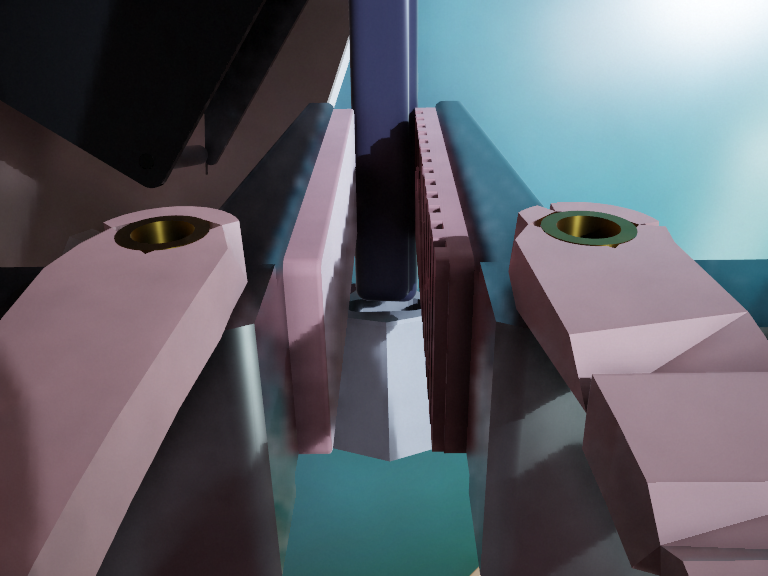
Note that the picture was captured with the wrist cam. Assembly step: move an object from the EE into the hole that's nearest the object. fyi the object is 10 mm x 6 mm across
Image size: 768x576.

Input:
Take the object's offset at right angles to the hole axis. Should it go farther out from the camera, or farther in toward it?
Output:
Farther out from the camera, 2 mm.
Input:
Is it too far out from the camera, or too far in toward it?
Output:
Too far in toward the camera, 2 mm.
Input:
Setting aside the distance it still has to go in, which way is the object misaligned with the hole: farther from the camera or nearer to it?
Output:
Nearer
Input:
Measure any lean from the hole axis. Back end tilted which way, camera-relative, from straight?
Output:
Toward the camera.
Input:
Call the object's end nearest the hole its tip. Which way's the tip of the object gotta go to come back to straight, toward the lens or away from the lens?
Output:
Toward
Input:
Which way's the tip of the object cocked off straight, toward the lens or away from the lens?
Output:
Away
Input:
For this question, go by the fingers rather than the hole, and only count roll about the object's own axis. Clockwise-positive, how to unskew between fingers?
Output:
-7°
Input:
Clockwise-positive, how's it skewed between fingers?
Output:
+7°
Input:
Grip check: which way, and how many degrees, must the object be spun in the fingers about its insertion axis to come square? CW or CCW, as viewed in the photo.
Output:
CCW 7°
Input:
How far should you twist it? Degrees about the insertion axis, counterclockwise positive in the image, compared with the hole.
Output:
+8
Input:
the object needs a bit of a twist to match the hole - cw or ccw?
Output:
ccw
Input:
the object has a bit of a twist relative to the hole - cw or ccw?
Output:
cw
